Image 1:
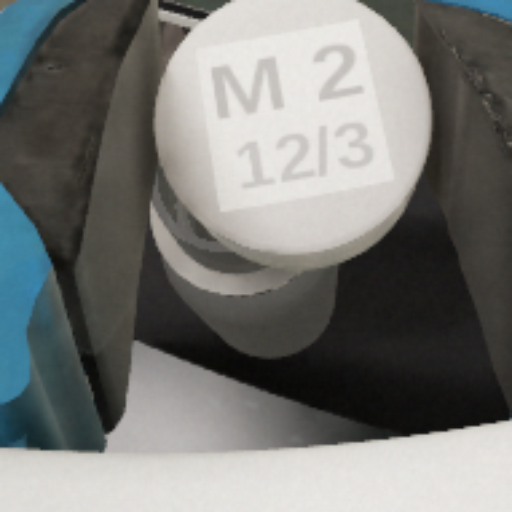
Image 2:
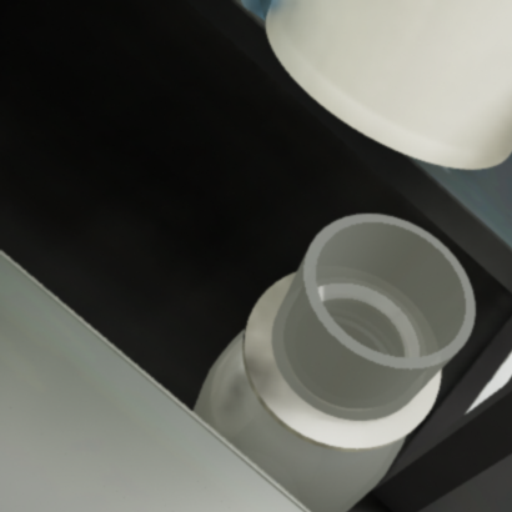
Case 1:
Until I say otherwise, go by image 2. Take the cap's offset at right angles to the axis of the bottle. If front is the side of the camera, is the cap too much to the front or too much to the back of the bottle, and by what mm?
Too much to the back, 6.5 mm.
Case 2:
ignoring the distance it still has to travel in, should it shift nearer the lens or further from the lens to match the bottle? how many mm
nearer the lens, 6.5 mm
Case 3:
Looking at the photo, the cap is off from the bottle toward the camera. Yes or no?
No
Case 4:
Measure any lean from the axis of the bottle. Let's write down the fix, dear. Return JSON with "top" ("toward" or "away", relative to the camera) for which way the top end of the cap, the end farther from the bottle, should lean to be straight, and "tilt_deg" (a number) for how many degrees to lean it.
{"top": "toward", "tilt_deg": 9}
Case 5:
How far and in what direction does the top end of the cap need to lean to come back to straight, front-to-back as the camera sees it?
9° toward the camera
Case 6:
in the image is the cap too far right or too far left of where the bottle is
too far left
